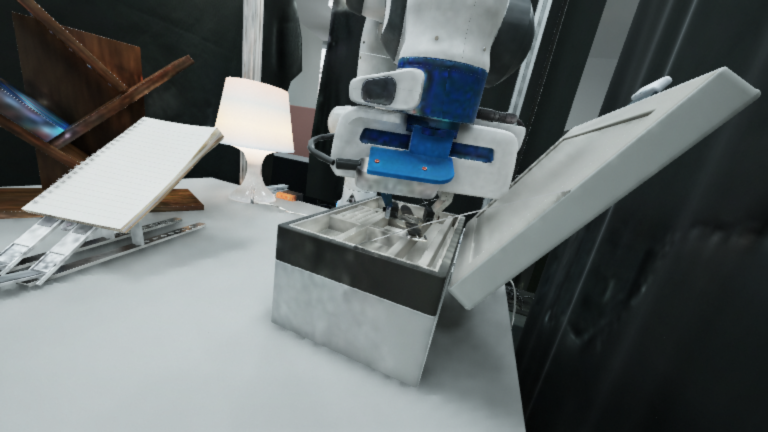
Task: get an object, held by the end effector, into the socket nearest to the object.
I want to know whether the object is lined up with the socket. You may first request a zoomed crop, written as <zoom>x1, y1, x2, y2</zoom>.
<zoom>340, 180, 460, 300</zoom>
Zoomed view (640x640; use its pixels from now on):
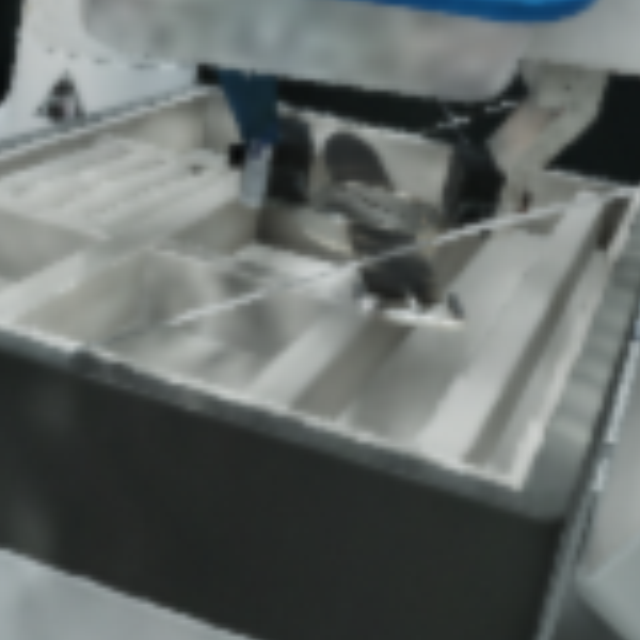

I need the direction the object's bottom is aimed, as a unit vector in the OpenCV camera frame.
[-0.16, 0.95, 0.27]

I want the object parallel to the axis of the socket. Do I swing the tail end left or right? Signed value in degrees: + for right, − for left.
1

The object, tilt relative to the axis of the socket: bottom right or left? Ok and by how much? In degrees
Right, 1°

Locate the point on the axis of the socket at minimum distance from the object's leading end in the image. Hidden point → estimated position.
(305, 217)

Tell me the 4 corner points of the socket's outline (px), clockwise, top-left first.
(161, 236), (263, 181), (424, 223), (352, 288)

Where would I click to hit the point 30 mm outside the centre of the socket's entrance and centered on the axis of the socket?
(326, 107)

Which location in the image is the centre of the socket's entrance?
(302, 229)

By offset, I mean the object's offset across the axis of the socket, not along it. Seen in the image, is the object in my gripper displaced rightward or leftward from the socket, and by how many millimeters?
Rightward, 15 mm

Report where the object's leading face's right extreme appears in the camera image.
(439, 250)

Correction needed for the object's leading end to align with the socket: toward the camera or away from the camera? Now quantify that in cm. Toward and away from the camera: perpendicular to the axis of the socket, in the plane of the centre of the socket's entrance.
Unclear from this view: probably between 0.1 cm toward and 1.9 cm away. I'd look again from closer, or from another side.

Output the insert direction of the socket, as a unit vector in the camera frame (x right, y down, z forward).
[-0.17, 0.95, 0.25]

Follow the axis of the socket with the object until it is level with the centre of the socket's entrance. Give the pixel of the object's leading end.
(365, 248)

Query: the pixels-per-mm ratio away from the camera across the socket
1.1
